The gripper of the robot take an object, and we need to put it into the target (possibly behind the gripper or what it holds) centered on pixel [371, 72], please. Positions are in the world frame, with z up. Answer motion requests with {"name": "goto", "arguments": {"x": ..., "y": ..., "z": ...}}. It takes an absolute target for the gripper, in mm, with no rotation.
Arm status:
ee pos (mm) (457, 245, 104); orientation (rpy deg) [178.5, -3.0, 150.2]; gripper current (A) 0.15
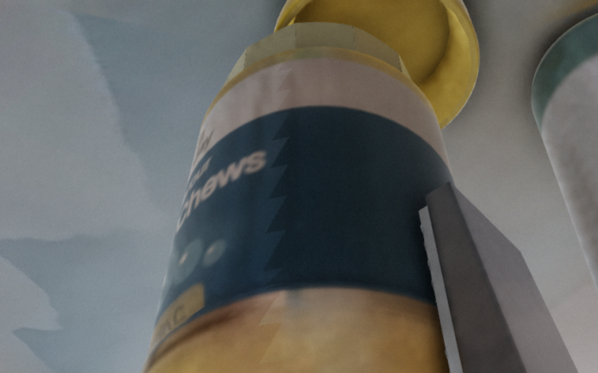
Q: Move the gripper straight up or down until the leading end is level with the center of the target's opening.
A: {"name": "goto", "arguments": {"x": 457, "y": 245, "z": 91}}
